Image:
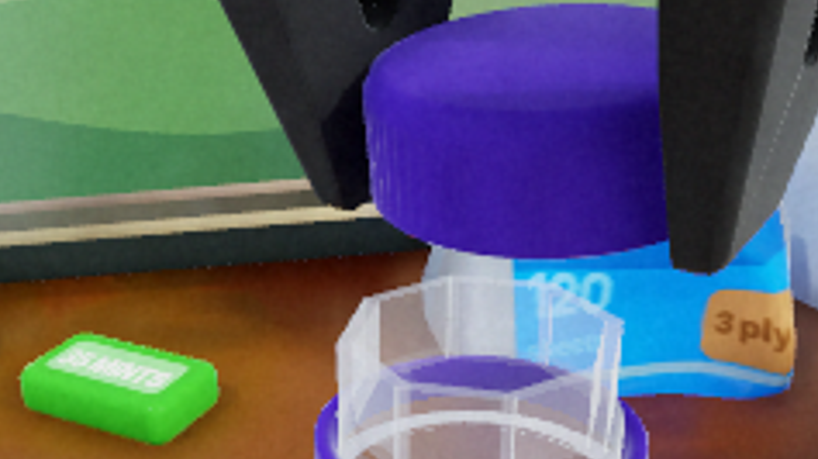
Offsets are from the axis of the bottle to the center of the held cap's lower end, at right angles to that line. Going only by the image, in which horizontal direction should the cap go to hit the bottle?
Leftward
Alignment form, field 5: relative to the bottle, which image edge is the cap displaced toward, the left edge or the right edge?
Right edge
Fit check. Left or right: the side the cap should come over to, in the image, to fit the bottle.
Left
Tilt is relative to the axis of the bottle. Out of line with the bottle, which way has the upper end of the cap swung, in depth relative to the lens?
Toward the lens
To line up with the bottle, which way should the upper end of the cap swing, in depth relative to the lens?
Away from the lens
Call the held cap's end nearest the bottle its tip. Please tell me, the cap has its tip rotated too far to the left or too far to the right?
Too far to the right.
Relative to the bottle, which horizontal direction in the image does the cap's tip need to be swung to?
Left
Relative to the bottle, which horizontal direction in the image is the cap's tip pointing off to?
Right
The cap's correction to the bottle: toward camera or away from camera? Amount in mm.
Toward camera, 6.5 mm.
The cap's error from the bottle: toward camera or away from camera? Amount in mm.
Away from camera, 6.5 mm.
